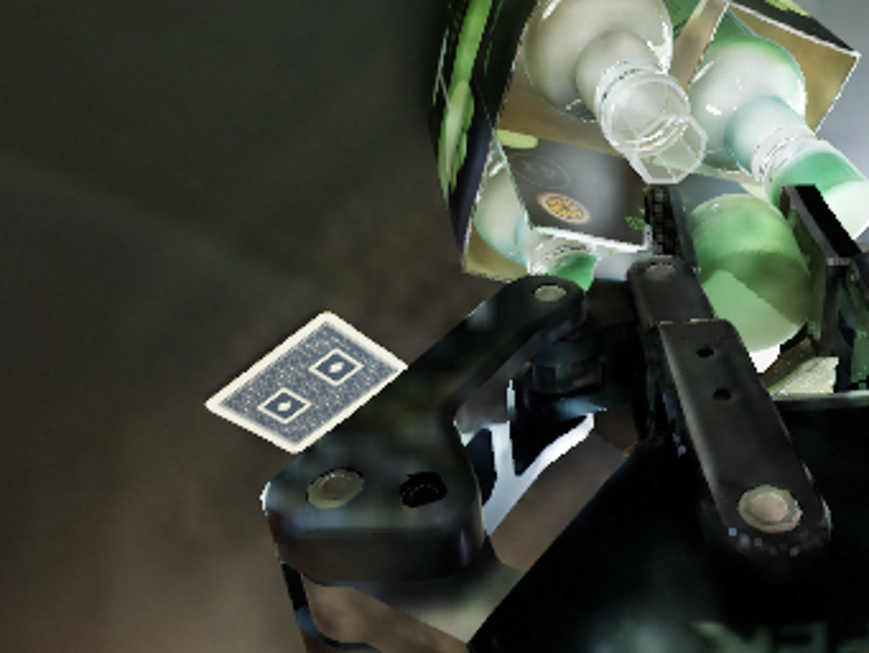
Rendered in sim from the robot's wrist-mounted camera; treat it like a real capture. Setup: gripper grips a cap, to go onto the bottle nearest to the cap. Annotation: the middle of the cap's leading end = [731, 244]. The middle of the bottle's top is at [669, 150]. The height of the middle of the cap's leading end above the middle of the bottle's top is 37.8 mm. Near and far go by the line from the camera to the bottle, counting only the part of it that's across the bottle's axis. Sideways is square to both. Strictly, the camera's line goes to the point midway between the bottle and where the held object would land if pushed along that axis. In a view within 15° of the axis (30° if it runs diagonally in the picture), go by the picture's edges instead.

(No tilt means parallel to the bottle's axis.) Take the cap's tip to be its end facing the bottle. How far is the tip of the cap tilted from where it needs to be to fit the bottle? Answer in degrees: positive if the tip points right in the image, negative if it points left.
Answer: +9°
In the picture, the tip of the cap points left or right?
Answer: right
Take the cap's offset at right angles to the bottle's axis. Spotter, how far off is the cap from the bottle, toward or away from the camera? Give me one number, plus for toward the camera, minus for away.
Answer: -2.6 mm
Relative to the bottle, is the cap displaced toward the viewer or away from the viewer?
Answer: Away from the viewer
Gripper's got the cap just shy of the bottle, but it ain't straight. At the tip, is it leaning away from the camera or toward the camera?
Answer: Away
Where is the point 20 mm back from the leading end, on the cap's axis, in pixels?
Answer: [748, 297]
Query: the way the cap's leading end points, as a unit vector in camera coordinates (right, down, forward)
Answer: [-0.01, -0.52, 0.86]
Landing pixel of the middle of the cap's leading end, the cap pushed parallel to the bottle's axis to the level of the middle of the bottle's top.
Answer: [672, 158]
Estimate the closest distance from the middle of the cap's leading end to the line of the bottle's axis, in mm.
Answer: 2.6 mm
